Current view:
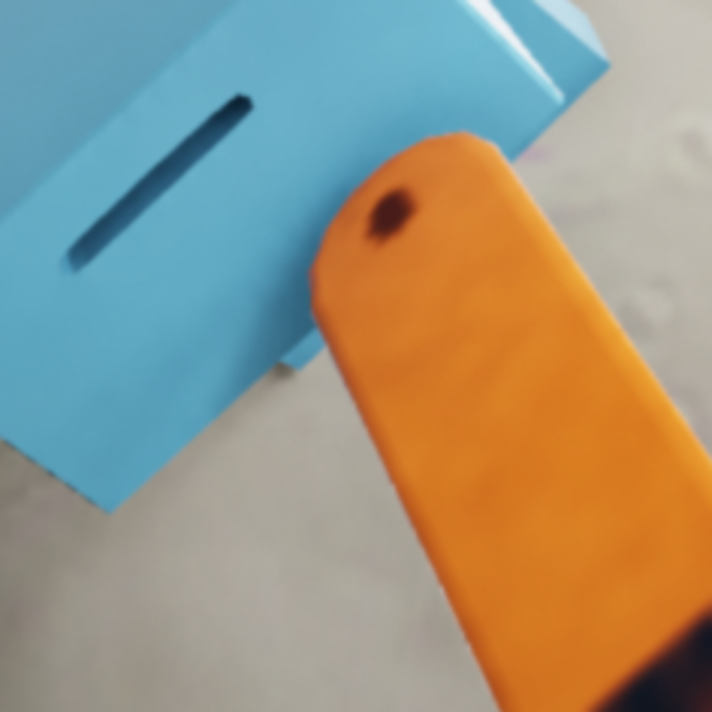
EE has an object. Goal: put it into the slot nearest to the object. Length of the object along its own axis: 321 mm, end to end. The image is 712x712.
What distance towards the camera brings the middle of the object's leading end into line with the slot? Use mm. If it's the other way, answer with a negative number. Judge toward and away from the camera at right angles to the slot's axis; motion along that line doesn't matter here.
5.2
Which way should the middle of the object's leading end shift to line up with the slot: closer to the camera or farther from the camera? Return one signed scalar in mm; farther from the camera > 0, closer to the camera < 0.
-5.2
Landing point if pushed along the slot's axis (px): (365, 164)
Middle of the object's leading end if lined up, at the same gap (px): (158, 198)
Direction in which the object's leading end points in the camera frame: [-0.31, -0.44, 0.85]
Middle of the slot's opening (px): (153, 185)
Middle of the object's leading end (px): (372, 177)
